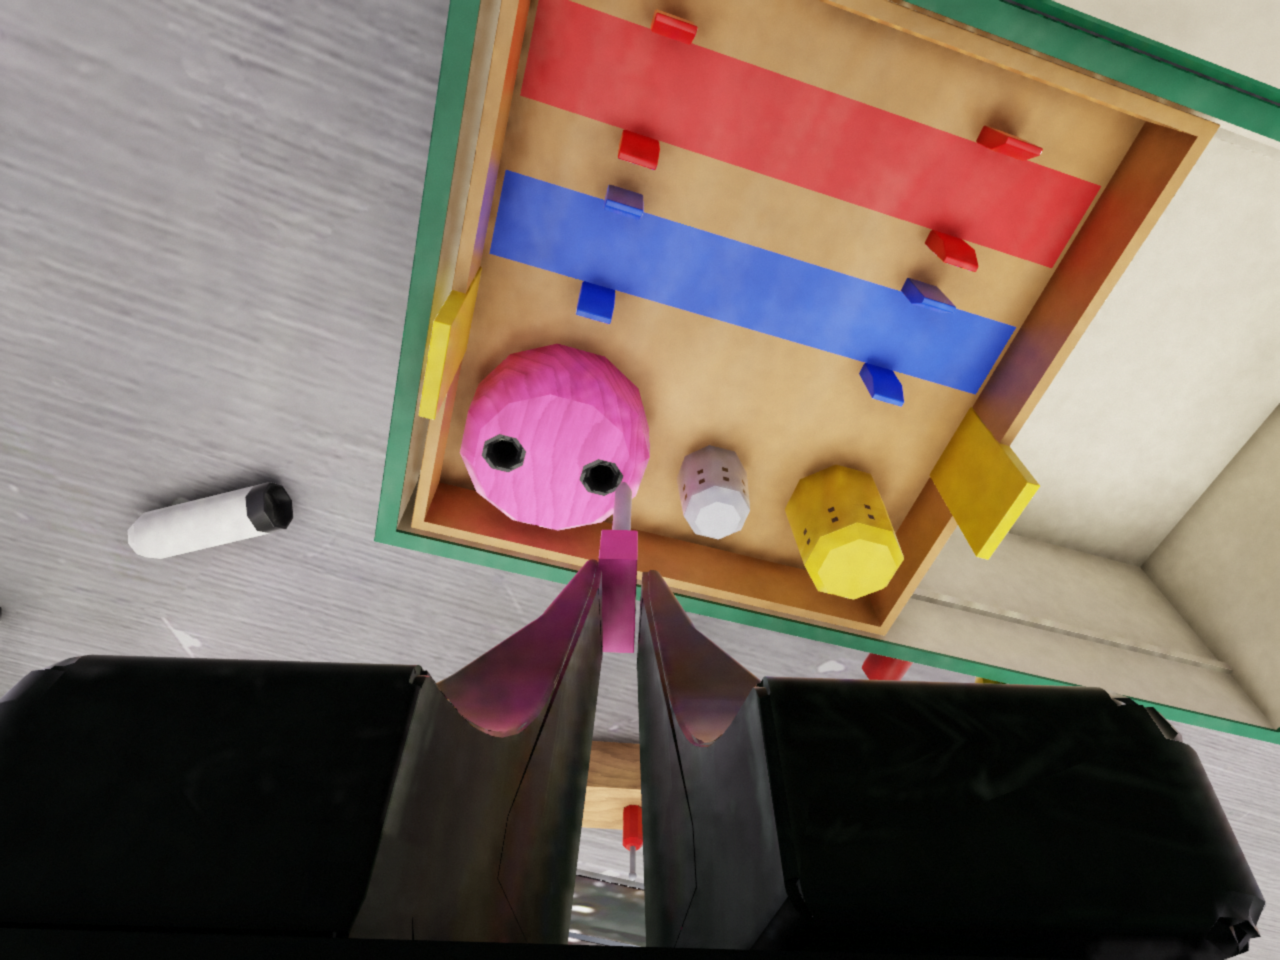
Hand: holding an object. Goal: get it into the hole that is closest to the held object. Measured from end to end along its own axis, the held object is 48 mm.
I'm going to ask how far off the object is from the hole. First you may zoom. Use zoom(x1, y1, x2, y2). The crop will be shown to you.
zoom(540, 400, 700, 560)
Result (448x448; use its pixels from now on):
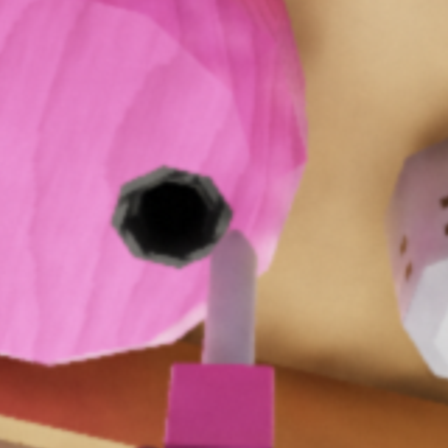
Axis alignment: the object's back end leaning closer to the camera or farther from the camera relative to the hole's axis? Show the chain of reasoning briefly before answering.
If it were straight, the object would be seen about 34° from end-on
It's seen about 29° from end-on
Its back end leans 34 - 29 = 5° closer to the camera, so its leading end points farther from the camera
Answer: Closer
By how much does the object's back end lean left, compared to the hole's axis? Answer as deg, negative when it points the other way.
1
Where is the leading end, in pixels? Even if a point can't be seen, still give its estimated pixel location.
[235, 236]
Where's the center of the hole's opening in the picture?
[172, 217]
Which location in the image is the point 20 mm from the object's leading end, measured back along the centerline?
[228, 359]
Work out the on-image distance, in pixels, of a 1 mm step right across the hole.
11.6
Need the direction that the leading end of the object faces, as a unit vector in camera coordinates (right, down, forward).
[0.01, -0.47, 0.88]
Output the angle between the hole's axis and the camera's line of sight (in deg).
33
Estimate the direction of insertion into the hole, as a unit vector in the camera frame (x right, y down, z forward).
[0.00, -0.55, 0.83]
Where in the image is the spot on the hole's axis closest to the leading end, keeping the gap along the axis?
[171, 230]
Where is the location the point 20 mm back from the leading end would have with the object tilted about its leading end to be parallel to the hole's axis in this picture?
[231, 378]
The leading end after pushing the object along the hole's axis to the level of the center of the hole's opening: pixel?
[235, 224]
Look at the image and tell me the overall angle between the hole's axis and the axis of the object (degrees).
5
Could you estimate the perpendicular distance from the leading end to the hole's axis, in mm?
5.5
